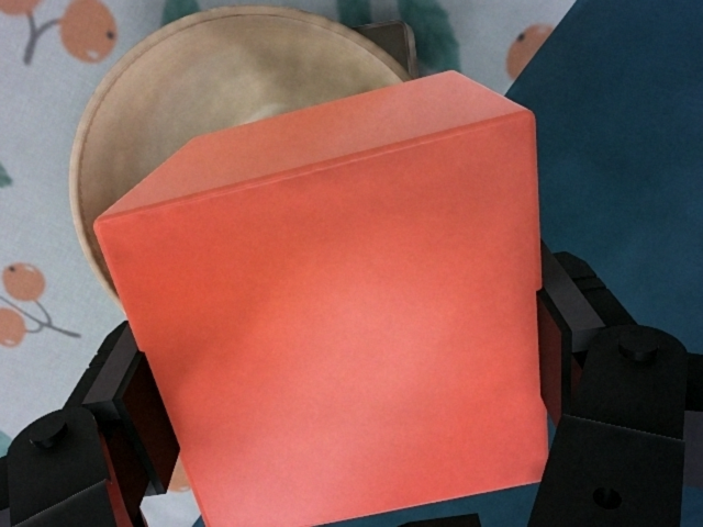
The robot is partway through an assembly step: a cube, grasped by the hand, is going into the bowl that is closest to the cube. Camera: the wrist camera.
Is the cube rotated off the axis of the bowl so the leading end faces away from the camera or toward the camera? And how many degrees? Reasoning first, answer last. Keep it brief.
If it were straight, the cube would be seen about 22° from end-on
It's seen about 21° from end-on
Its rear end leans 22 - 21 = 1° toward the camera, so its leading end points away from the camera
So: 1° away
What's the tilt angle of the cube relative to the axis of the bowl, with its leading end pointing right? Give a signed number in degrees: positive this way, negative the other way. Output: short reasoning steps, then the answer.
Leading end at (345, 233)
50 mm back along its center line: (345, 320)
If it were straight, that would be at (342, 323)
The difference has a component of 2.5 px right
At about 4.82 px/mm, that's 2.5 / 4.82 = 0.5 mm
Its rear end leans asin(0.5 / 50) = 1° that way, so its leading end points left
So: -1
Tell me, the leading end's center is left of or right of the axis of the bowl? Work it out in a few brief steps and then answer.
Leading end at (345, 233), bowl at (267, 219)
Gap along the axis ≈ 9.8 mm
Pushed straight in, it lands at (345, 221)
Its miss has a component of 76.8 px right
Scale that way ≈ 3.33 px/mm
Offset = 76.8 / 3.33 = 23.1 mm
So: right
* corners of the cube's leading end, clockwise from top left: (185, 118), (456, 70), (479, 331), (255, 365)
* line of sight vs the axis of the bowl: 22°
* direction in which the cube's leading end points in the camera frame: [-0.01, -0.40, 0.91]
